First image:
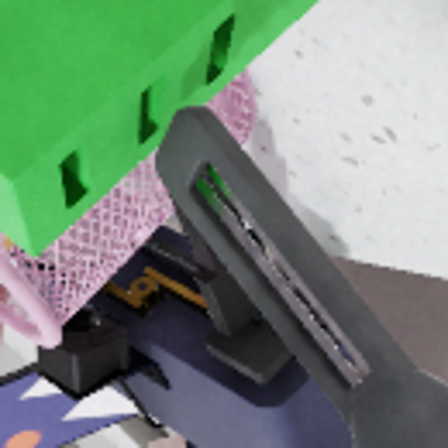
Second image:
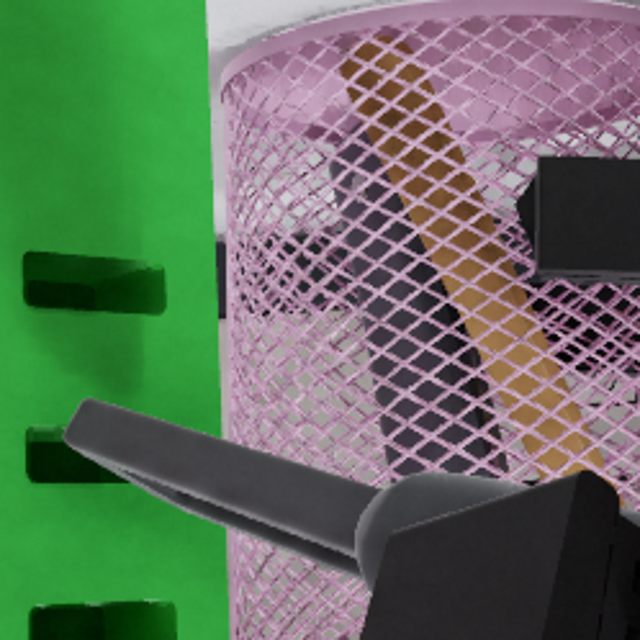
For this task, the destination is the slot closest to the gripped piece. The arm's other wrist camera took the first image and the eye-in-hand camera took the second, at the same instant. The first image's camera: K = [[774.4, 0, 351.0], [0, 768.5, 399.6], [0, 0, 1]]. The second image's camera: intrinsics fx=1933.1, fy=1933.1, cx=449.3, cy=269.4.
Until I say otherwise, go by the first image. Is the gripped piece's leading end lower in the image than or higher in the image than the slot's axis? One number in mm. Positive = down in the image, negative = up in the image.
0.0
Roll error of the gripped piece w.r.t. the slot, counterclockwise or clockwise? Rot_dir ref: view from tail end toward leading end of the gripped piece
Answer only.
clockwise
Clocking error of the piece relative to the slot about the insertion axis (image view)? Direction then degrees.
CW 27 deg
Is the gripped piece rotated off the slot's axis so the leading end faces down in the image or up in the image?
up
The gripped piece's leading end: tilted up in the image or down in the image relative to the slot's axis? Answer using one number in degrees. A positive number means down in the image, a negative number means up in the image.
-10
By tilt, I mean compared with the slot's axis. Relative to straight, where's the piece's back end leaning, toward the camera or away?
It's leaning toward the camera.
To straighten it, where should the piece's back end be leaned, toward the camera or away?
It should be leaned away from the camera.
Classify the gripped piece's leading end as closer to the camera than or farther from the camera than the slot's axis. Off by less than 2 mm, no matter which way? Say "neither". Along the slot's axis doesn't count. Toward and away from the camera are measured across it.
neither
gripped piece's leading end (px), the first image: [173, 131]
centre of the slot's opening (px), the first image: [151, 111]
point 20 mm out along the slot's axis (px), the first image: [242, 192]
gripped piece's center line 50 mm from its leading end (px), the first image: [354, 362]
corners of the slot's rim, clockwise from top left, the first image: [140, 93], [165, 72], [160, 127], [138, 147]
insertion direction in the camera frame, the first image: [-0.75, -0.65, -0.08]
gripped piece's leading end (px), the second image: [124, 450]
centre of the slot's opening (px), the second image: [100, 454]
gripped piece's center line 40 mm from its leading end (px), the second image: [325, 522]
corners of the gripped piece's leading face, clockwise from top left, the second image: [80, 393], [192, 460], [167, 504], [54, 439]
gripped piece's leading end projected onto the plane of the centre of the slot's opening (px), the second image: [99, 455]
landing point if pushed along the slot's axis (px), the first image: [151, 111]
